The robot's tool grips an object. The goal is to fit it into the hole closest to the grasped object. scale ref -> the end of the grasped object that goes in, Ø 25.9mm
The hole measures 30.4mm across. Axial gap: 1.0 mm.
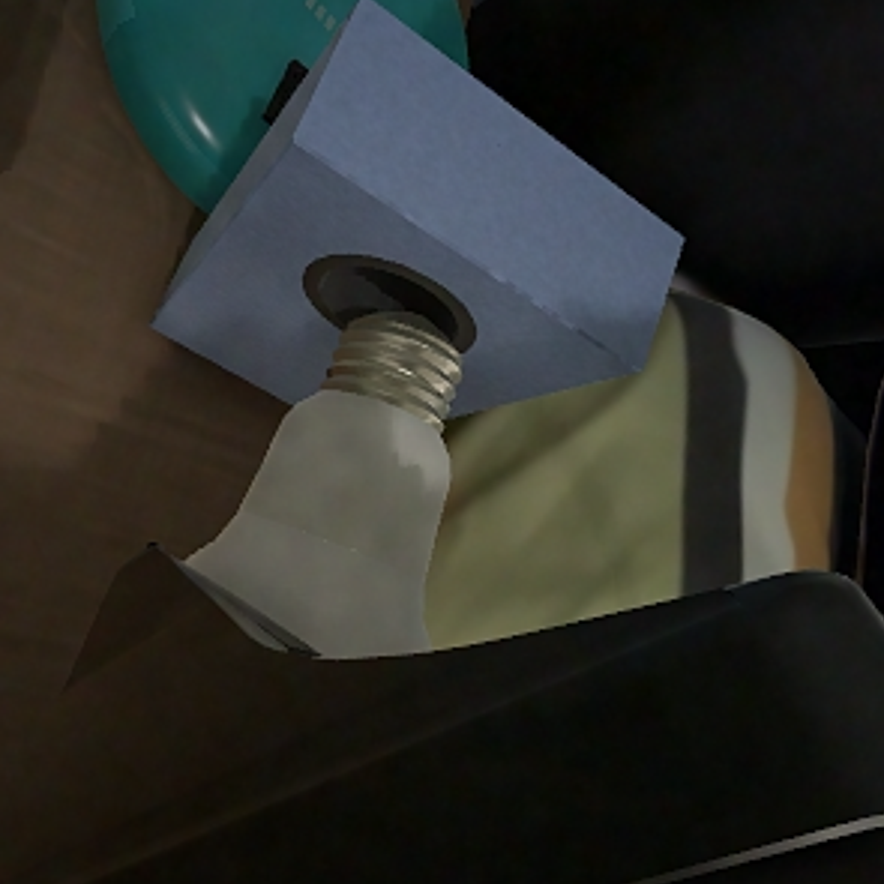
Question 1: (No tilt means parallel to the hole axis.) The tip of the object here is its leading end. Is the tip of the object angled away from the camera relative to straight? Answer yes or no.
no

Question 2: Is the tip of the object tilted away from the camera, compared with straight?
No

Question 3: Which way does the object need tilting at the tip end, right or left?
Right

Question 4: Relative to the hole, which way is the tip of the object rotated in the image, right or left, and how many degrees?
Left, 2 degrees

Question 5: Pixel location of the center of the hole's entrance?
(386, 311)

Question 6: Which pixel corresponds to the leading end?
(413, 320)

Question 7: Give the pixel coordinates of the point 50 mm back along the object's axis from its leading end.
(328, 551)

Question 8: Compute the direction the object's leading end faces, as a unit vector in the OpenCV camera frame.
[0.36, -0.92, 0.14]

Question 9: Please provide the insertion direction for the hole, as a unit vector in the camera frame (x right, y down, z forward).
[0.39, -0.89, 0.24]

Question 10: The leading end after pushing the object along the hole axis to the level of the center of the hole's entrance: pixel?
(414, 316)
